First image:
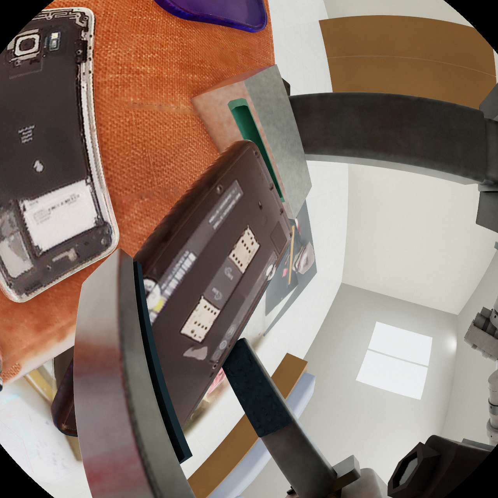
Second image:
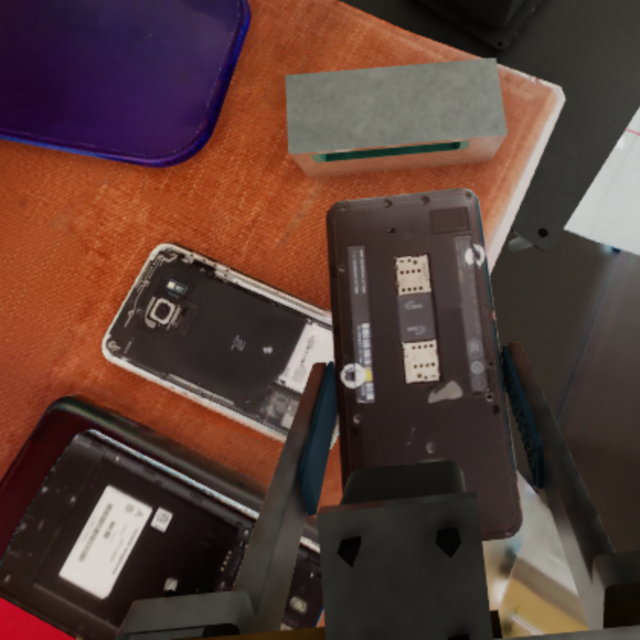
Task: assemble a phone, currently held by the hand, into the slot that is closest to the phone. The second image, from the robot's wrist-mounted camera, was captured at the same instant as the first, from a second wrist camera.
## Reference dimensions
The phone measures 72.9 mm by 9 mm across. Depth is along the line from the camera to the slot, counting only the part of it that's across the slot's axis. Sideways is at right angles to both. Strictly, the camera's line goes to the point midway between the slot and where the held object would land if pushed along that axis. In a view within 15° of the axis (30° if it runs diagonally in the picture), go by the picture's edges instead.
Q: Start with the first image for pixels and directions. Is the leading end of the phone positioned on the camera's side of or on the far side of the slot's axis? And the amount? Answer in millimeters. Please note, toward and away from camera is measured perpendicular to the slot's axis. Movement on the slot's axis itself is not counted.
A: Camera's side, 15.0 mm
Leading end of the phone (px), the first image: (271, 191)
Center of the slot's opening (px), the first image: (259, 156)
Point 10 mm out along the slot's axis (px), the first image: (252, 164)
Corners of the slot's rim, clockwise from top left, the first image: (230, 108), (246, 104), (282, 198), (268, 196)
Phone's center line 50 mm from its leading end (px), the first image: (222, 267)
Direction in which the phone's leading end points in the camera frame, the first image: [0.48, -0.79, 0.38]
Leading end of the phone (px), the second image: (401, 196)
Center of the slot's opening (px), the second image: (391, 151)
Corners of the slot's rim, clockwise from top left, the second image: (318, 154), (461, 141), (459, 149), (323, 161)
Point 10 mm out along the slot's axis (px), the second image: (392, 169)
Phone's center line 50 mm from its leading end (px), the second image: (411, 302)
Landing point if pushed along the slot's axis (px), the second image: (395, 135)
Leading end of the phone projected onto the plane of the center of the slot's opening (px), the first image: (292, 160)
